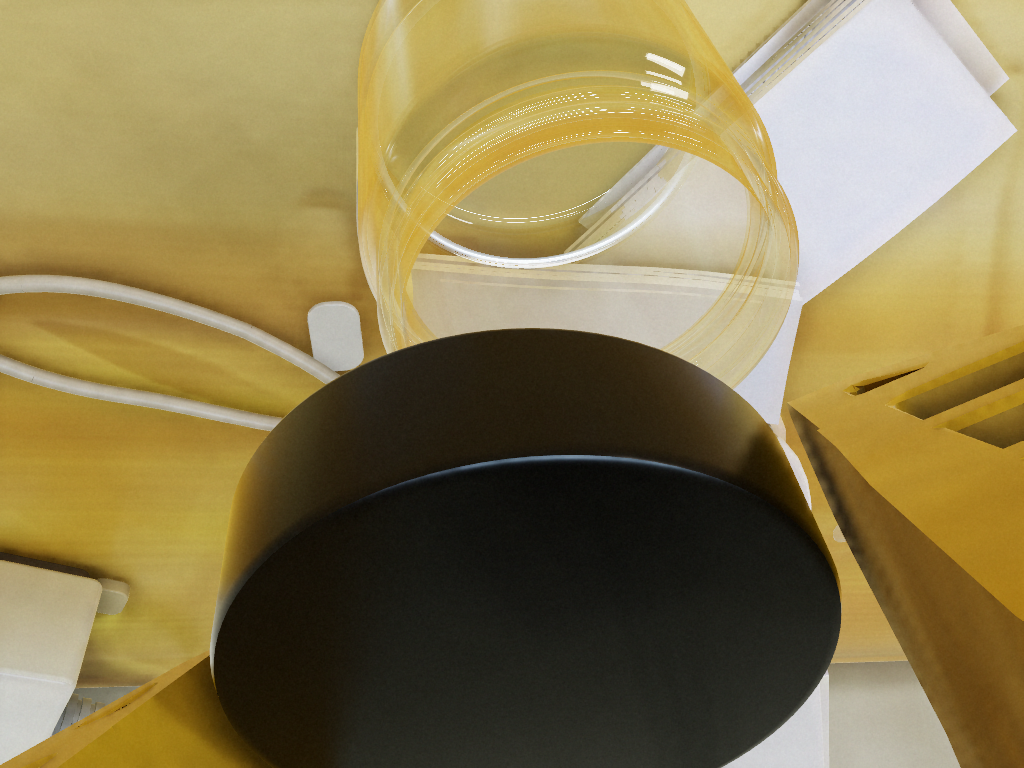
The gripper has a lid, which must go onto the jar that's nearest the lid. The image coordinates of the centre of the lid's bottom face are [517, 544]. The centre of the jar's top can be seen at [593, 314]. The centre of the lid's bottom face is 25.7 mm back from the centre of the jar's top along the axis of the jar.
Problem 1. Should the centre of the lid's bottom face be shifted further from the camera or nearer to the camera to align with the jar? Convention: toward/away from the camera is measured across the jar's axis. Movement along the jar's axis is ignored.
nearer
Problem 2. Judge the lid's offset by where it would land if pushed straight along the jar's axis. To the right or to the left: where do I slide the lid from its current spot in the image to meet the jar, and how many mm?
To the right, 12.0 mm
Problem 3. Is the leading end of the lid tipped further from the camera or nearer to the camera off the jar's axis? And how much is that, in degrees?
further, 3°
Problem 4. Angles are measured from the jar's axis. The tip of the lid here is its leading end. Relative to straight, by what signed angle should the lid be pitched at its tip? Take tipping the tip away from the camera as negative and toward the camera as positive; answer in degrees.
+3°
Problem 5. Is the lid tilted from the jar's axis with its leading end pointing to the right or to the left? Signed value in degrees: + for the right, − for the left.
0
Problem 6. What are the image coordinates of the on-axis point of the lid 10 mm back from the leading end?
[530, 640]
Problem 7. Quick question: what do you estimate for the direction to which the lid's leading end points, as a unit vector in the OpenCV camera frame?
[-0.10, -0.65, 0.76]
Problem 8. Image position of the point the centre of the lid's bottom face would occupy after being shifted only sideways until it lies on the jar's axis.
[647, 499]
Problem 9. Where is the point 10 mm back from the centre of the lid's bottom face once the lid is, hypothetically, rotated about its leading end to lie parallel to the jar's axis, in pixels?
[532, 643]
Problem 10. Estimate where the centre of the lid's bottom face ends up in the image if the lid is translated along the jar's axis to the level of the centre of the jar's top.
[488, 354]
